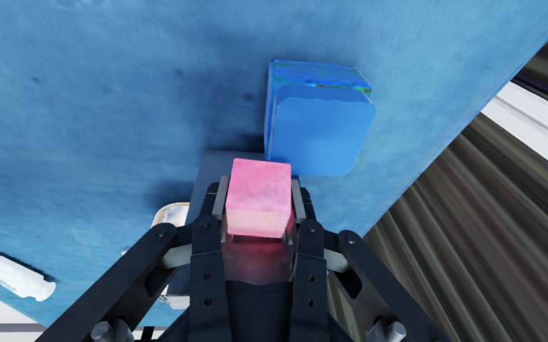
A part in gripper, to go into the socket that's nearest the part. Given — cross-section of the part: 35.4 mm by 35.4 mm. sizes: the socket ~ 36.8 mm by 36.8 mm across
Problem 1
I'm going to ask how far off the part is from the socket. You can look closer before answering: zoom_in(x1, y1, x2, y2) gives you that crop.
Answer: zoom_in(200, 140, 330, 270)
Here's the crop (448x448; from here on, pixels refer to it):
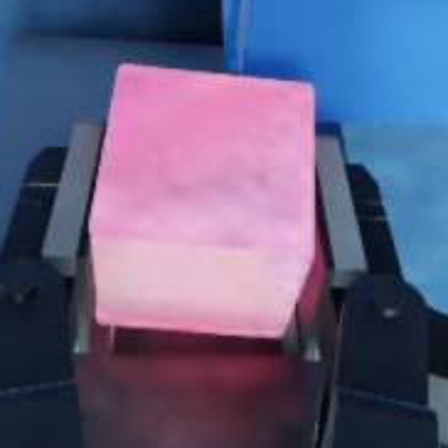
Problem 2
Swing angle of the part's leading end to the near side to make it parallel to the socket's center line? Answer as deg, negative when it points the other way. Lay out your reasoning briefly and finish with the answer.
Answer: If it were straight, the part would be seen about 36° from end-on
It's seen about 27° from end-on
Its tail end leans 36 - 27 = 9° to the near side, so its leading end points to the far side
Answer: 9
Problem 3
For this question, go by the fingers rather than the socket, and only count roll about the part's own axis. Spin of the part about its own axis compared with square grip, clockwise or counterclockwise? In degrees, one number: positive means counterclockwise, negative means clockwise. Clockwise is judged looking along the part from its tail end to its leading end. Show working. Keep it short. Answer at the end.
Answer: Across its leading end, its midline runs from (109, 240) to (284, 256)
Square in the fingers, that would run from (108, 244) to (284, 252)
So it's rolled about 3° clockwise
Answer: -3
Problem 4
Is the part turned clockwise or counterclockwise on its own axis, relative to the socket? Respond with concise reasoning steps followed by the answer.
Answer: Across its leading end, its midline runs from (109, 240) to (284, 256)
Matched to the socket, that would run from (108, 246) to (284, 250)
So it's rolled about 4° clockwise
Answer: clockwise
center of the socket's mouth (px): (204, 274)
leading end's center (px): (197, 248)
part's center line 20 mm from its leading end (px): (204, 199)
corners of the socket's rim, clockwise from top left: (121, 203), (284, 208), (299, 356), (108, 353)
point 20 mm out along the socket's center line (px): (212, 215)
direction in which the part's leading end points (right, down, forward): [-0.12, 0.59, 0.80]
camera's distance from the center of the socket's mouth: 17.0 cm
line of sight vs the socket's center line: 35°
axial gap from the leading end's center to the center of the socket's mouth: 8.5 mm
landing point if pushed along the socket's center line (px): (194, 272)
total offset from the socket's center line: 2.2 mm
